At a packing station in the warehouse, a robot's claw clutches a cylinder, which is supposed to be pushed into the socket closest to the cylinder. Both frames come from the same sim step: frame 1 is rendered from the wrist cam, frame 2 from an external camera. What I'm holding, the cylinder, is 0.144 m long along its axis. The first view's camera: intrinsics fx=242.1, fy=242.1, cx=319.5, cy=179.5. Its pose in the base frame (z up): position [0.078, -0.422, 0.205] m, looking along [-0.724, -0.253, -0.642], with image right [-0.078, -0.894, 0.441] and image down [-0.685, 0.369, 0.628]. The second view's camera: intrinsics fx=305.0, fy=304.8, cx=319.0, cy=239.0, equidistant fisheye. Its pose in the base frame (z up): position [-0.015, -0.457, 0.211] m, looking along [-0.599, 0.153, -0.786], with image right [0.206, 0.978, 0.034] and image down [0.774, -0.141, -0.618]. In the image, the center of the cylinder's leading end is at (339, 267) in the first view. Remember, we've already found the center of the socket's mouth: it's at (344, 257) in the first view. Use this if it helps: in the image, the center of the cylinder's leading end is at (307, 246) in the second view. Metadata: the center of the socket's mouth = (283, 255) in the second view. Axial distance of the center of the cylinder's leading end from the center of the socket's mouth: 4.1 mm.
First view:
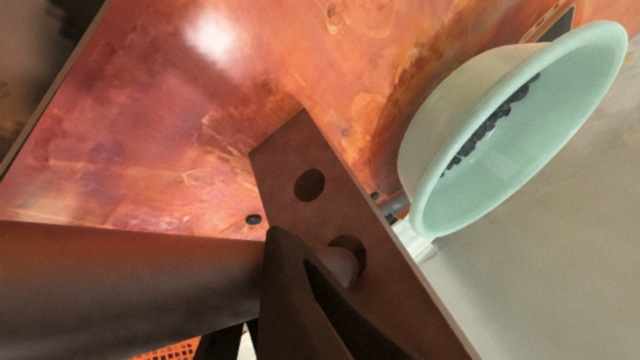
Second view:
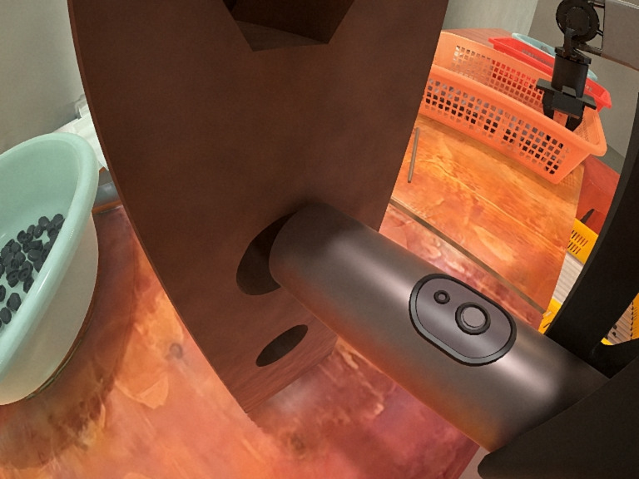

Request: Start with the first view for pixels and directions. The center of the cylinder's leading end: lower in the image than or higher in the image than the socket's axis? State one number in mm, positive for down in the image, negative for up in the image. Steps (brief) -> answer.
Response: Leading end at (339, 267), socket at (344, 257)
Gap along the axis ≈ 4.1 mm
Pushed straight in, it lands at (342, 269)
Its miss has a component of 11.2 px down in the image
Scale that way ≈ 1.75 px/mm
Offset = 11.2 / 1.75 = 6.4 mm
Answer: +6.4

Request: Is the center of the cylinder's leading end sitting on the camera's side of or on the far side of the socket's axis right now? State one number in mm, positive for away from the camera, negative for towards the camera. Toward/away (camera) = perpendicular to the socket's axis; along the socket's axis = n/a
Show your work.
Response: The first view: leading end at (339, 267), socket at (344, 257)
The second view: leading end at (307, 246), socket at (283, 255)
Let g be the gap along the axis, d the offset away from the first view's camera, and s the offset downward in the first view
s ≈ 6.4 mm
In the first view it looks 0.3 mm out along the axis: 0.44 g + 0.9 d - 0.04 s = 0.3
In the second view it looks 2.1 mm out along the axis: 0.87 g + 0.48 d - 0.13 s = 2.1
Solving: g = 4.1 mm, d = -1.4 mm
Answer: -1.4

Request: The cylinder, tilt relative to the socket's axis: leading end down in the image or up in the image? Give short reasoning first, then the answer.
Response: Leading end at (339, 267)
50 mm back along its center line: (293, 273)
If it were straight, that would be at (289, 249)
The difference has a component of 20.2 px down in the image
At about 2.59 px/mm, that's 20.2 / 2.59 = 7.8 mm
Its tail end leans asin(7.8 / 50) = 9° that way, so its leading end points up in the image
Answer: Up

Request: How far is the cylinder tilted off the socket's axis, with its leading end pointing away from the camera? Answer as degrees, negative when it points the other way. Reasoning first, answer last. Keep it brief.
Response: Leading end at (339, 267)
50 mm back along its center line: (293, 273)
If it were straight, that would be at (289, 249)
The difference has a component of 11.4 px towards the camera
At about 1.96 px/mm, that's 11.4 / 1.96 = 5.8 mm
Its tail end leans asin(5.8 / 50) = 7° that way, so its leading end points away from the camera
Answer: +7
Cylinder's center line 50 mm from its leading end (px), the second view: (493, 377)
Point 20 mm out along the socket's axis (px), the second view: (335, 312)
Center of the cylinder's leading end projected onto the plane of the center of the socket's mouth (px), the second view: (296, 235)

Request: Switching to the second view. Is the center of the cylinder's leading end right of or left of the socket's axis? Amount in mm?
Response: Right, 5.9 mm

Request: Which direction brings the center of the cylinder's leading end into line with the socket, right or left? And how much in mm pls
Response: Left, 5.9 mm
